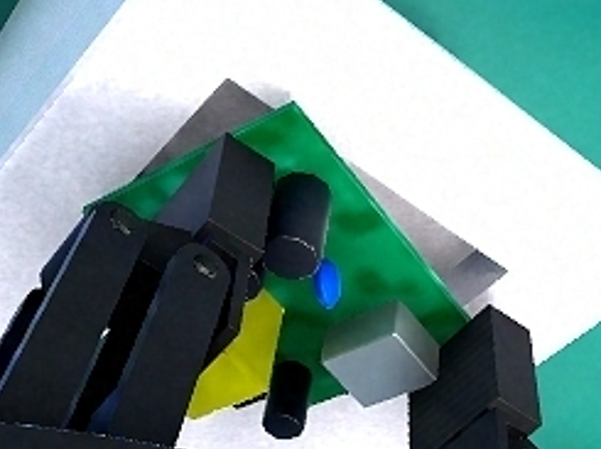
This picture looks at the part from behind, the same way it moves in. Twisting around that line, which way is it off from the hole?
Clockwise.
